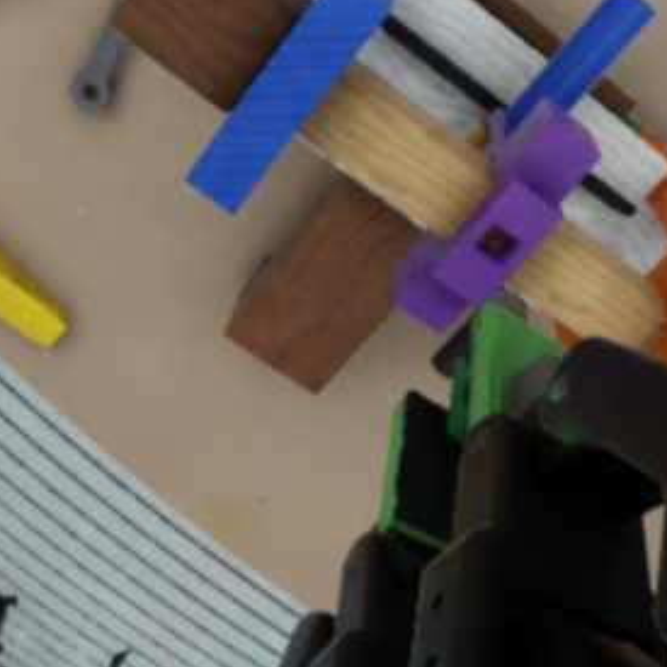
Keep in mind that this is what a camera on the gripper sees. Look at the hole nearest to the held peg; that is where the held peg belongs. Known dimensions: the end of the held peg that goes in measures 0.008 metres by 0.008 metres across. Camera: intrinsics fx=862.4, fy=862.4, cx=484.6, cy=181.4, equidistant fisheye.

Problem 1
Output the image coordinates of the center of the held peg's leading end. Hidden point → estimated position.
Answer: (504, 299)

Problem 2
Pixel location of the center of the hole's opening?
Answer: (496, 246)

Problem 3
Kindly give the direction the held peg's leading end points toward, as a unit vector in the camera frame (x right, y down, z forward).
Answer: [0.03, -0.38, 0.92]

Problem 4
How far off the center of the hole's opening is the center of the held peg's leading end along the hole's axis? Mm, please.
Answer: 30.0 mm

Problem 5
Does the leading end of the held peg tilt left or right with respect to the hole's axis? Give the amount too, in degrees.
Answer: Hard to tell from this view: probably between 12 deg left and 24 deg right. A closer look or another angle would help.

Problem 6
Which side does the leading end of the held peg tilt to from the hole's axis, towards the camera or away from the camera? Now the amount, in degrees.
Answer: Can't tell exactly from this view: probably between 8 deg towards and 32 deg away. A closer look or another angle would help.
